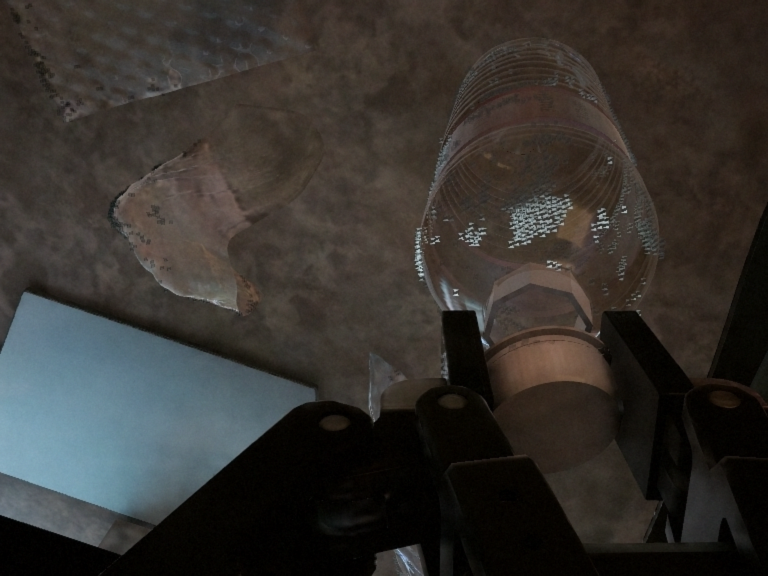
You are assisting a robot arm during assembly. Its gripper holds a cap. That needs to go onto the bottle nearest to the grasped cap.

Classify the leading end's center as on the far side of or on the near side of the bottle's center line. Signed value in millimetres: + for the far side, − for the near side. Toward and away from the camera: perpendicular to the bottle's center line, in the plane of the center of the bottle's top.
-0.8

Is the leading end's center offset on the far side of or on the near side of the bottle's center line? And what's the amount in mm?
Near side, 0.8 mm

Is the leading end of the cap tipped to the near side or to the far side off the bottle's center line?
Near side
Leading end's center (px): [539, 379]
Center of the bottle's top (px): [536, 331]
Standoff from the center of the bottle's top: 21.3 mm
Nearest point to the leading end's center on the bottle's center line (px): [538, 383]
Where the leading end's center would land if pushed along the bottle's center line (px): [538, 328]
